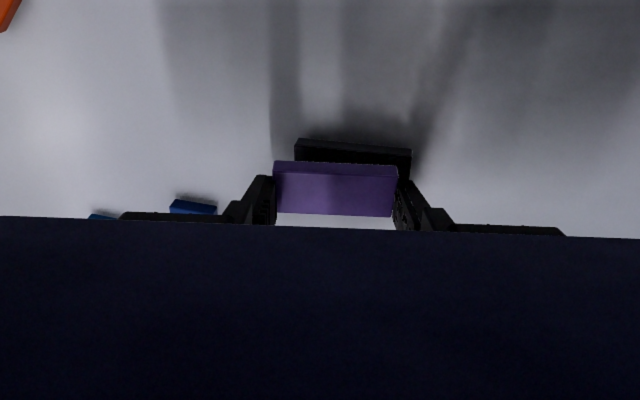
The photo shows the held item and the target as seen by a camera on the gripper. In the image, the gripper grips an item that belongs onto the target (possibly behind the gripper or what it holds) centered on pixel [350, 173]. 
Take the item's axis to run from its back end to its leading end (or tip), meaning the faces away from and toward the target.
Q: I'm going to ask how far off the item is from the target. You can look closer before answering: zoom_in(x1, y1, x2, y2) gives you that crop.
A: zoom_in(200, 20, 460, 280)
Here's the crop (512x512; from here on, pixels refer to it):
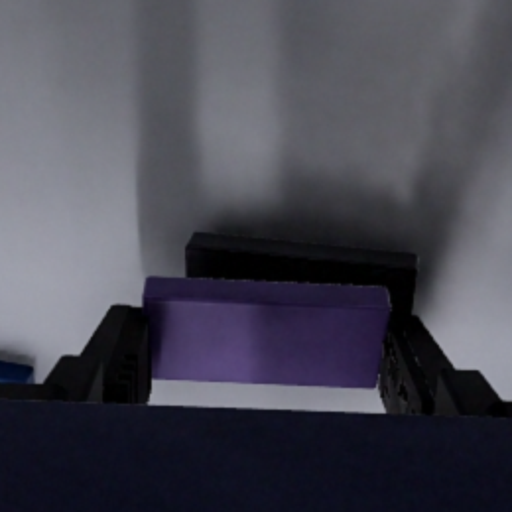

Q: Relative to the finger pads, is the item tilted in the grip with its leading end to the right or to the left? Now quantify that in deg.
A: 0°

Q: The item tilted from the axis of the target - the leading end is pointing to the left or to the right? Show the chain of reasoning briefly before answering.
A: Leading end at (263, 321)
10 mm back along its center line: (263, 358)
If it were straight, that would be at (254, 352)
The difference has a component of 10.7 px to the right
At about 5.71 px/mm, that's 10.7 / 5.71 = 1.9 mm
Its back end leans asin(1.9 / 10) = 11° that way, so its leading end points to the left
Answer: left

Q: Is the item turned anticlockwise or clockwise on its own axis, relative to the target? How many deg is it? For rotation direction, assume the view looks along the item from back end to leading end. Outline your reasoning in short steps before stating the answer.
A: Across its leading end, its midline runs from (146, 316) to (380, 327)
Matched to the target, that would run from (146, 320) to (381, 323)
So it's rolled about 3° clockwise
Answer: clockwise, 3°

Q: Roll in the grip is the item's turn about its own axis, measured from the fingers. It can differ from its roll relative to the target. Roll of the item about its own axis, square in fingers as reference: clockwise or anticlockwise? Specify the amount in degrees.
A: clockwise, 1°

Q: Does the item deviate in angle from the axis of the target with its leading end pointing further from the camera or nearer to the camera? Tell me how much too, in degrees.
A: nearer, 4°

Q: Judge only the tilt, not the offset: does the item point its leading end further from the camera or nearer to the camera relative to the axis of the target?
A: nearer

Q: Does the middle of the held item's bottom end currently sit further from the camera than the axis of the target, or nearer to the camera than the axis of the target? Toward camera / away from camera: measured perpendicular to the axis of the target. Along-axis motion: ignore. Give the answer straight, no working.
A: further

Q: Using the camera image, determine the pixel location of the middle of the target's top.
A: (296, 303)

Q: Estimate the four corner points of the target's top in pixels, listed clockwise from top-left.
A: (182, 244), (419, 268), (407, 360), (185, 334)

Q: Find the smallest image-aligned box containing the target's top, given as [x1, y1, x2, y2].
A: [182, 244, 419, 360]

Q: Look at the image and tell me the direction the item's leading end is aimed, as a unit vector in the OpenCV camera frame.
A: [0.02, -0.66, 0.75]

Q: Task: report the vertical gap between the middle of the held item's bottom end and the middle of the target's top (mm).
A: 7.0 mm

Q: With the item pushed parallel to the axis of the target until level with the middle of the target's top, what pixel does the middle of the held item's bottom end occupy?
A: (270, 301)
